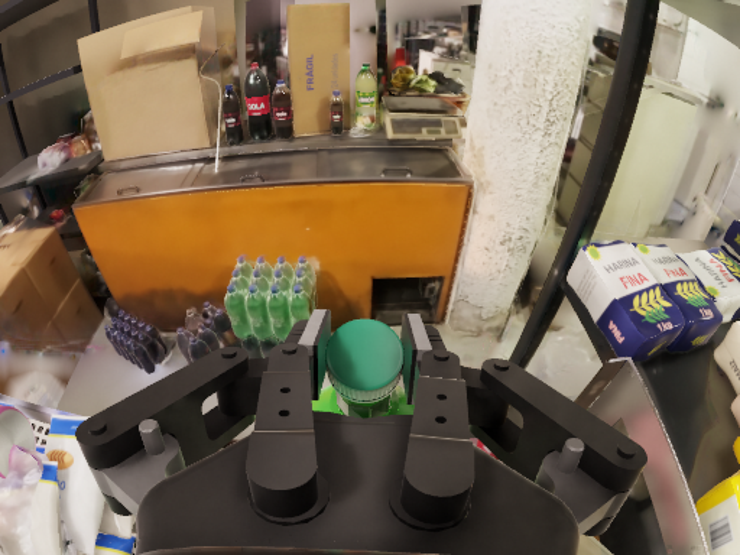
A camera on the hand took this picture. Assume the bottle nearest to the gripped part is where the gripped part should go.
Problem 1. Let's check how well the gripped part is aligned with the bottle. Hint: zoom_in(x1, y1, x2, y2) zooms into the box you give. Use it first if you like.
zoom_in(300, 320, 450, 470)
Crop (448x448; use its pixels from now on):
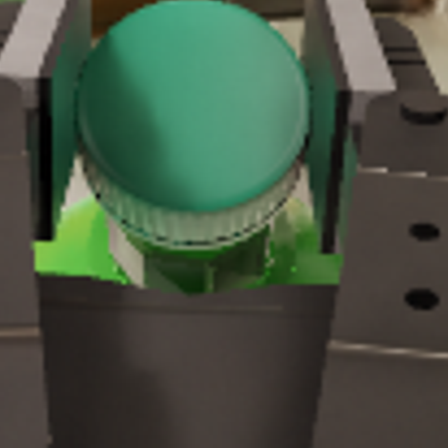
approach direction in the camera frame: [-0.02, 0.76, 0.65]
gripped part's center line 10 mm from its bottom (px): (193, 117)
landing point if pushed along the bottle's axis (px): (191, 192)
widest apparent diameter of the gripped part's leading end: 225 px
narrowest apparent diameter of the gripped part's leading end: 207 px
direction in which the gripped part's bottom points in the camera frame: [-0.03, 0.56, 0.83]
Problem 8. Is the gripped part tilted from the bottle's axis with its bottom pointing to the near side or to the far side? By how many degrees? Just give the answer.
16 degrees to the far side
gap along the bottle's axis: 0.0129 m
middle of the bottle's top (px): (193, 194)
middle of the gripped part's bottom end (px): (191, 142)
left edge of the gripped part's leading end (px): (79, 139)
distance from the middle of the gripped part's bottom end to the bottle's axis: 0.0005 m
